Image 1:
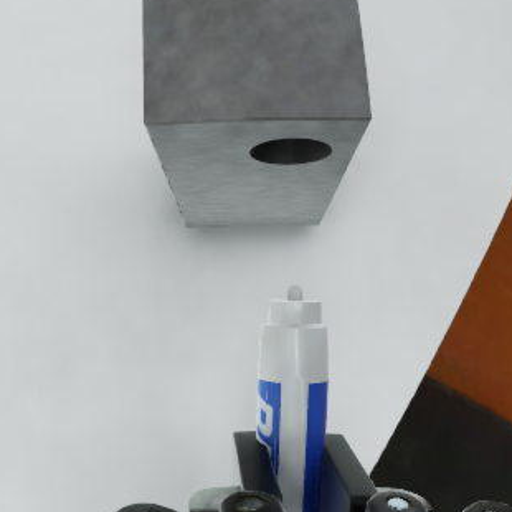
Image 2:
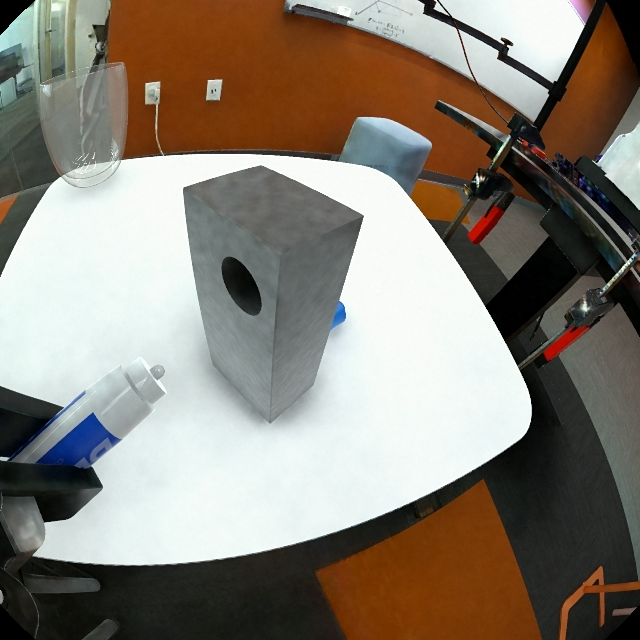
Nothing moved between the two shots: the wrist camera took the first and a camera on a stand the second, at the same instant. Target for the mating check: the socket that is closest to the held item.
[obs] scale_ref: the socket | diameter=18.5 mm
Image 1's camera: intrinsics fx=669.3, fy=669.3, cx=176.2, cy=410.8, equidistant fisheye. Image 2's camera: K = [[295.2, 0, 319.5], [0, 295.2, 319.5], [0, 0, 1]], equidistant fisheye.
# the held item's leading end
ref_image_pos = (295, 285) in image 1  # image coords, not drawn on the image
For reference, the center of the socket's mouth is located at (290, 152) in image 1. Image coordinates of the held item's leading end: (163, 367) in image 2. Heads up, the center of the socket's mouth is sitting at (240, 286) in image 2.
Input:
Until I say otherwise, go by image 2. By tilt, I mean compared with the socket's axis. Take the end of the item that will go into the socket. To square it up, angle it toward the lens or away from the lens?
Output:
Away from the lens

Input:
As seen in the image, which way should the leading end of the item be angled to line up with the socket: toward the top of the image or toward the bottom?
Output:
bottom

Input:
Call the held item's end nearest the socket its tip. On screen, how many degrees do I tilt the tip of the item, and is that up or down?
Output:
3°, down

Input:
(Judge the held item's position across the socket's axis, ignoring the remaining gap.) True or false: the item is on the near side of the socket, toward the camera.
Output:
False

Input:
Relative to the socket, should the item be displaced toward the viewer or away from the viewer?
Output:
Toward the viewer

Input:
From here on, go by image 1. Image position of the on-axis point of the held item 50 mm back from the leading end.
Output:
(288, 490)

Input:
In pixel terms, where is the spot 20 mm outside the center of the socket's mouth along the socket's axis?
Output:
(295, 238)

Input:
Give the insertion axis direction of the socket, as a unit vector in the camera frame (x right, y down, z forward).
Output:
[-0.02, -1.00, -0.05]

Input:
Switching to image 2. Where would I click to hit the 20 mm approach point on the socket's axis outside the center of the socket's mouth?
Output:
(179, 322)

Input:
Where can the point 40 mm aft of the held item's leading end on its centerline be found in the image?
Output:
(64, 448)

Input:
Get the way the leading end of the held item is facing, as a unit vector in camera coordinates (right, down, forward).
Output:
[0.70, -0.56, 0.45]

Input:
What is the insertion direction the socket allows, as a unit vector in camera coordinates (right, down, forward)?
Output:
[0.65, -0.50, 0.57]

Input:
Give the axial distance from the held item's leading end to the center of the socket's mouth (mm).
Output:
29 mm

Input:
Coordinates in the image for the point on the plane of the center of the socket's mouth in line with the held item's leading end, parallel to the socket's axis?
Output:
(242, 315)

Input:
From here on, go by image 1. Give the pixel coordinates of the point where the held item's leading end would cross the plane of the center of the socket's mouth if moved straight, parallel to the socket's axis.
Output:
(289, 167)

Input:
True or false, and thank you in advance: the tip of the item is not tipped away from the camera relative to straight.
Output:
True

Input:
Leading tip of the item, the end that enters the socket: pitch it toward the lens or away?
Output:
Away
